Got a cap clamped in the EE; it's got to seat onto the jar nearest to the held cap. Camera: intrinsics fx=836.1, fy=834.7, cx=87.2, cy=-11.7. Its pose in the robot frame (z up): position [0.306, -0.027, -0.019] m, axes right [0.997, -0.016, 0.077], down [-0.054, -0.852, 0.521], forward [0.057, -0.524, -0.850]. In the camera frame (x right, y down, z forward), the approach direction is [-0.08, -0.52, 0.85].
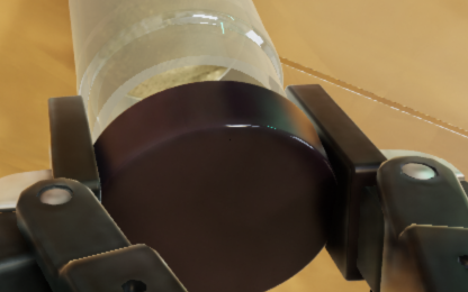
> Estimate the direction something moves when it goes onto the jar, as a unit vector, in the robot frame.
[0.00, 0.00, -1.00]
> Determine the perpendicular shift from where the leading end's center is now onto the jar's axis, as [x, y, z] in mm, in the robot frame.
[-0.5, 2.6, 0.0]
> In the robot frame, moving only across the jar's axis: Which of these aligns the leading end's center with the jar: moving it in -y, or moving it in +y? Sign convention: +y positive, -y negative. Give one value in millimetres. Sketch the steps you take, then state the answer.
Move right ≈ 0.2 mm, along [0.97, 0.25, 0.00]
Move away from the camera ≈ -2.7 mm, along [0.25, -0.97, 0.00]
y: 0.2 × 0.25 + -2.7 × -0.97 = 2.7 mm
=> 2.7
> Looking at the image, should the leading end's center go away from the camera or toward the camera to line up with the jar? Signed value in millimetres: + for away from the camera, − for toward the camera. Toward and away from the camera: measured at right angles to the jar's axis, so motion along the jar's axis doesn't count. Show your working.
Leading end at (201, 174), jar at (192, 137)
Gap along the axis ≈ 7.3 mm
Pushed straight on, it lands at (194, 147)
Its miss has a component of 10.4 px away from the camera
Scale that way ≈ 3.89 px/mm
Offset = 10.4 / 3.89 = 2.7 mm
=> -2.7
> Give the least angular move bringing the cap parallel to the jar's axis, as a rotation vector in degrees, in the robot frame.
[0, 0, 0]
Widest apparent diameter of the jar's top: 205 px
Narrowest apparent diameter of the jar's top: 150 px
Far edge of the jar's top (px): (211, 206)
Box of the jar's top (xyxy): [93, 56, 292, 209]
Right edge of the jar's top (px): (292, 112)
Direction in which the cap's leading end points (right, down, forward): [-0.08, -0.52, 0.85]
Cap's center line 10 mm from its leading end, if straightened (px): (213, 215)
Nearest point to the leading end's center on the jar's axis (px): (200, 164)
